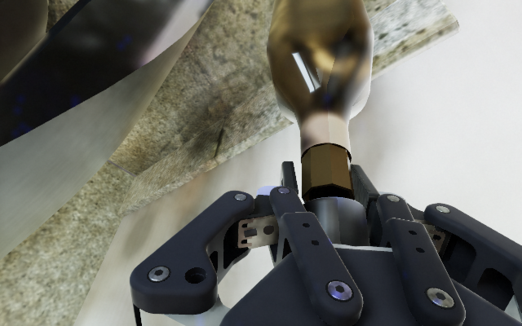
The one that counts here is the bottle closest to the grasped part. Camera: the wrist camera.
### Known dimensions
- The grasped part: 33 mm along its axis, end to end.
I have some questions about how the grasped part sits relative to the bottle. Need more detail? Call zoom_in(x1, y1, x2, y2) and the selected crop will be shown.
zoom_in(260, 160, 370, 270)
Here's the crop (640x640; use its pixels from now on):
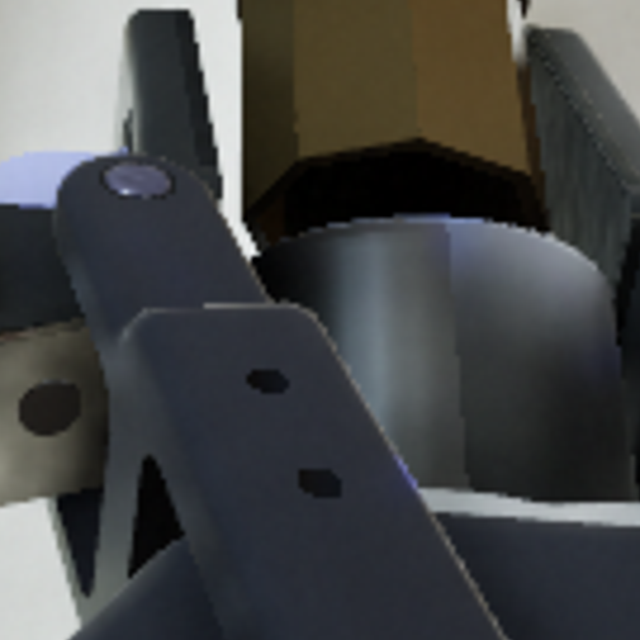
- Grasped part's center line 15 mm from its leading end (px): (421, 472)
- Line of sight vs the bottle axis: 56°
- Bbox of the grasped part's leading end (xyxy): [220, 207, 608, 359]
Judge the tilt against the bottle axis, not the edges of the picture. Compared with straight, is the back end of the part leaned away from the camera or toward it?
Away from the camera
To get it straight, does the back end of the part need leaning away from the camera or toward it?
Toward the camera
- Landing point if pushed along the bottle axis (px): (406, 233)
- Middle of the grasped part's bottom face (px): (410, 290)
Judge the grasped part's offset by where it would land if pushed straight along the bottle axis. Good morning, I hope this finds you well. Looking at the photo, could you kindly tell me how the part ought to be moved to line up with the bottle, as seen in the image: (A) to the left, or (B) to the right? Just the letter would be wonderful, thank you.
A
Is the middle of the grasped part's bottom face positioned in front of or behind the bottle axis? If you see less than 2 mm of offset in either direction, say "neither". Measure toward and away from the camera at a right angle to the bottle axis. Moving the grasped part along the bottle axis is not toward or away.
neither
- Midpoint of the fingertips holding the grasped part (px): (337, 100)
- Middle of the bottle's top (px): (395, 231)
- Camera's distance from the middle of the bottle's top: 14.6 cm
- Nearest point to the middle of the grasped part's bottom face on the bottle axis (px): (398, 288)
